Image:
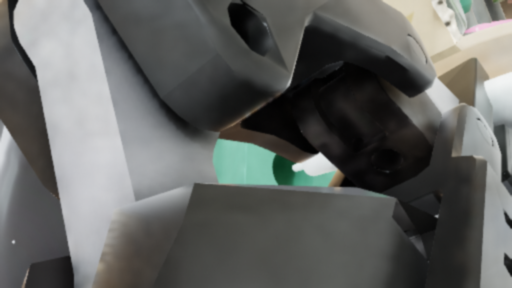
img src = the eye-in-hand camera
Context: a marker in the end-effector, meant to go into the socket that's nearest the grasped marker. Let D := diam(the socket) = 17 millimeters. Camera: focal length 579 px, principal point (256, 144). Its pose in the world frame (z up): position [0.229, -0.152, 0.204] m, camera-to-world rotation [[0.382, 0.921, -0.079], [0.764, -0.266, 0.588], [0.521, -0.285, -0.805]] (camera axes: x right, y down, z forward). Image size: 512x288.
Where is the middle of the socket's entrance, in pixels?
(293, 170)
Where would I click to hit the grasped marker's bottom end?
(293, 168)
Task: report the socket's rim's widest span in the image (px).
51 px
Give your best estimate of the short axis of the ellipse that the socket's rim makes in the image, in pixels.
39 px
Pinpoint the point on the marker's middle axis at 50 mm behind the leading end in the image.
(405, 134)
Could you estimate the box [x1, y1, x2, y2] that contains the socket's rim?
[272, 146, 313, 195]
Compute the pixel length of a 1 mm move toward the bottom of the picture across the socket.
3.0
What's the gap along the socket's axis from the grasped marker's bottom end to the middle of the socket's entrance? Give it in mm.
5.4 mm
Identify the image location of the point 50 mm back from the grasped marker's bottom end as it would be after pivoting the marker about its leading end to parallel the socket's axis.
(405, 119)
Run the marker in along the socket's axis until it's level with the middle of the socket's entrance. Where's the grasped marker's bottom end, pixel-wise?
(284, 172)
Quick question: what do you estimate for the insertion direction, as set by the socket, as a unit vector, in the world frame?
[0.00, 0.00, -1.00]
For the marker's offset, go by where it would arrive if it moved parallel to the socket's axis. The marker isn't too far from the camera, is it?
No, it isn't.
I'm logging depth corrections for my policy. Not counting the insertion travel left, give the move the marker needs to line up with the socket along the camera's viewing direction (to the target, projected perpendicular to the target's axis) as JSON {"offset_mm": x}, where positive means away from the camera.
{"offset_mm": 3.9}
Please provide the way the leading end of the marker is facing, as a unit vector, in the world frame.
[-0.07, 0.04, -1.00]
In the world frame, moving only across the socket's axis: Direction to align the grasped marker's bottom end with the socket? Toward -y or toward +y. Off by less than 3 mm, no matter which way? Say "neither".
+y
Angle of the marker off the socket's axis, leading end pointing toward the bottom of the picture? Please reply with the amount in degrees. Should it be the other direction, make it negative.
-4
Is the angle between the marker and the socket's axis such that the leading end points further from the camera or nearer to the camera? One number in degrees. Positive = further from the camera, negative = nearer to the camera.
3
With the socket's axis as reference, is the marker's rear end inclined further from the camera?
no
